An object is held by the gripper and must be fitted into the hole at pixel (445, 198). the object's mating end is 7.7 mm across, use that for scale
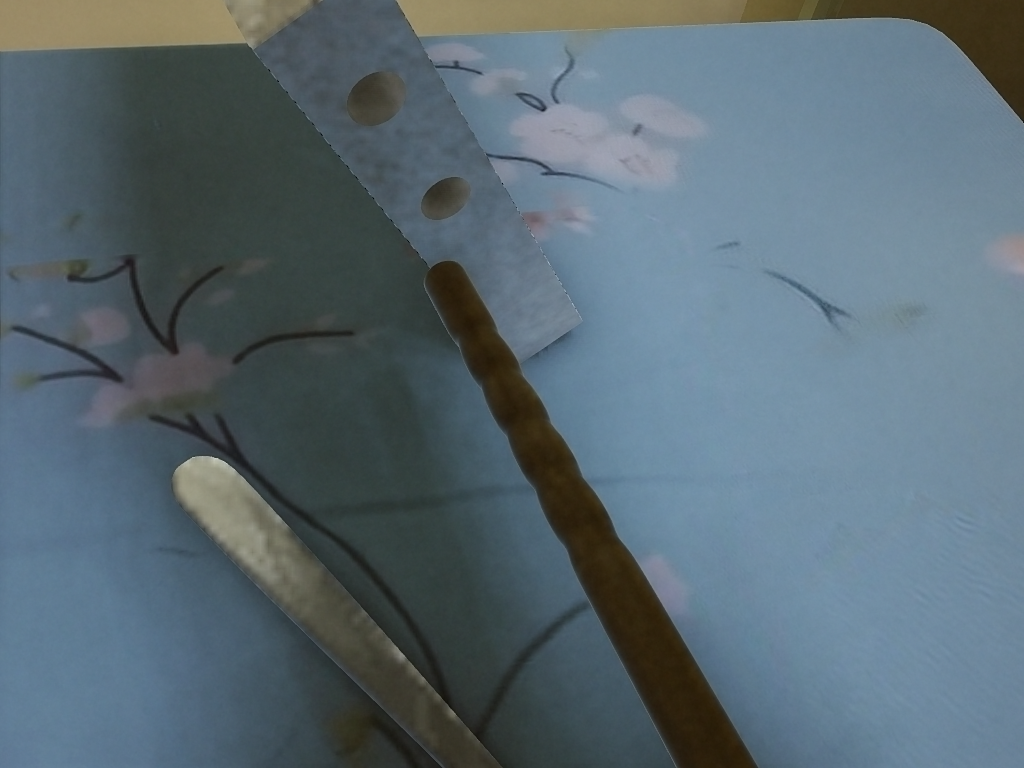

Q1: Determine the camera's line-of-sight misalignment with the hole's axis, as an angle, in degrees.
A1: 49.5 deg

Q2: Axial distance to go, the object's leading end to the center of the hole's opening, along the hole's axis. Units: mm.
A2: 8.9 mm

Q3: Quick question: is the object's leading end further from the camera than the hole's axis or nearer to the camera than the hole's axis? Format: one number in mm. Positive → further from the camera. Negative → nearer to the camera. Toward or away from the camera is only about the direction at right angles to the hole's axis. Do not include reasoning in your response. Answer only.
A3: 6.6

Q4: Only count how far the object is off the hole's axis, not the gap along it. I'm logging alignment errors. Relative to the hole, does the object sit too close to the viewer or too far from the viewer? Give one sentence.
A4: It sits too far from the viewer.

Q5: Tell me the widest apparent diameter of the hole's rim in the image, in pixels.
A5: 55 px

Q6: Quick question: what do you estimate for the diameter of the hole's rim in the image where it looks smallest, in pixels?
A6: 36 px

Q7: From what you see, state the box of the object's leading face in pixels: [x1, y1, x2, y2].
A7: [422, 257, 463, 294]

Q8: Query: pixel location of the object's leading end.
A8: [443, 276]

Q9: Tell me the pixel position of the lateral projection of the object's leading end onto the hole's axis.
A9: [468, 232]

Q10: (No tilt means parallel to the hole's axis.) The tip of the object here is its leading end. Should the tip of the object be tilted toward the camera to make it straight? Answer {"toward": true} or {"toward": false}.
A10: {"toward": true}

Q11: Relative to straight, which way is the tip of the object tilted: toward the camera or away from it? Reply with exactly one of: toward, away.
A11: away

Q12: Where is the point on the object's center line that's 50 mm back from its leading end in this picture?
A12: [553, 476]

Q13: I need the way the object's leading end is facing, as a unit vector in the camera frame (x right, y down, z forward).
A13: [-0.36, -0.64, 0.68]

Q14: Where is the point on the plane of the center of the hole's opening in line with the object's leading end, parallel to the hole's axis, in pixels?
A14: [422, 242]

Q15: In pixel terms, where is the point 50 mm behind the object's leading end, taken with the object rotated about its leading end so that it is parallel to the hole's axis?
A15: [584, 502]
